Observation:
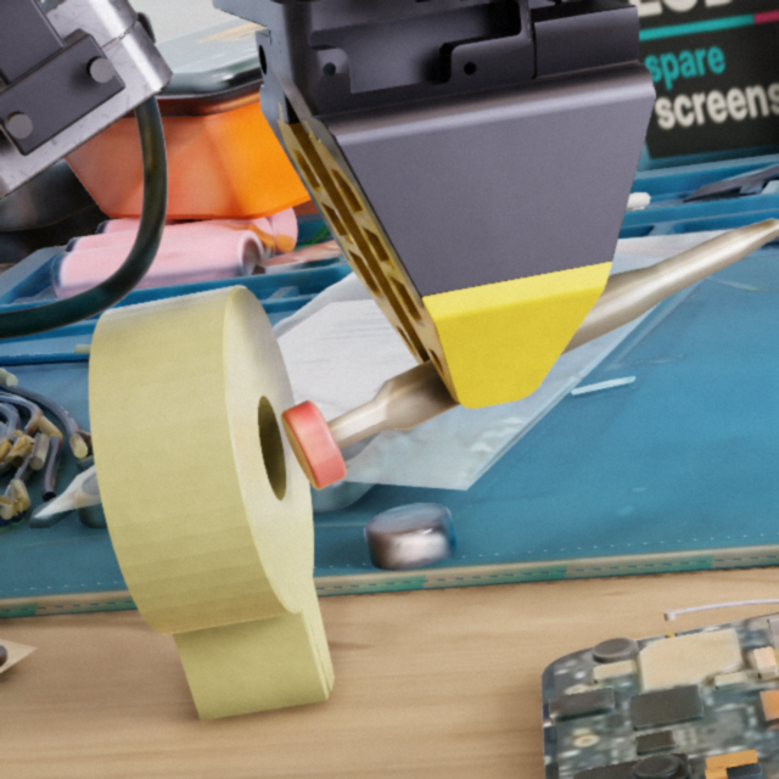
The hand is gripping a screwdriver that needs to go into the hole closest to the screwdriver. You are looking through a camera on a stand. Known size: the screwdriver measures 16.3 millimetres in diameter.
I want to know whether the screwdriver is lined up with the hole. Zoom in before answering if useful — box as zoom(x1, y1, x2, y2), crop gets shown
zoom(230, 360, 480, 610)
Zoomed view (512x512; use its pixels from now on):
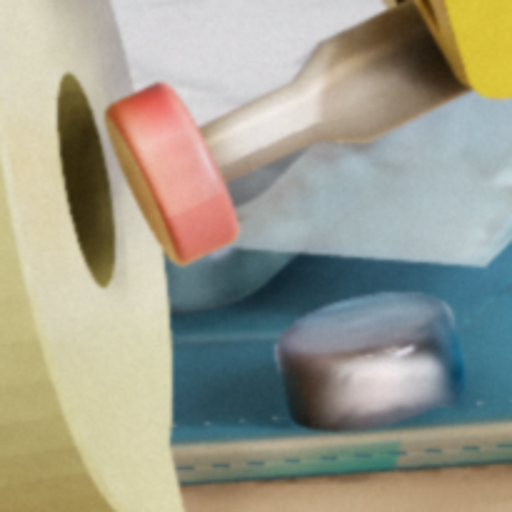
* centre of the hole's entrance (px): [86, 180]
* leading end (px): [139, 188]
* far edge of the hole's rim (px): [108, 176]
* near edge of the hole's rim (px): [64, 184]
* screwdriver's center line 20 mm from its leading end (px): [333, 96]
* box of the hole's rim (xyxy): [57, 72, 115, 288]
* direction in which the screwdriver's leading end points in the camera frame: [-0.89, 0.42, -0.15]
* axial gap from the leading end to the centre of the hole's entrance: 5.1 mm
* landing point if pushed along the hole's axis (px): [85, 198]
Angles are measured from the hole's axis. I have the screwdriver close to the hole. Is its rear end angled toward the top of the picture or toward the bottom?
Top
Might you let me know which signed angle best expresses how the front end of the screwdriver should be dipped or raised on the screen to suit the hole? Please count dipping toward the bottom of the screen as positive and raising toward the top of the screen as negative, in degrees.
-15°
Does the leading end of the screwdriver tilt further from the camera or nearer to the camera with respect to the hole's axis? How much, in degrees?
nearer, 18°
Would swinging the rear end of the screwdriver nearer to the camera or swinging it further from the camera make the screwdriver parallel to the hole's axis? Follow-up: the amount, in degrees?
nearer, 18°
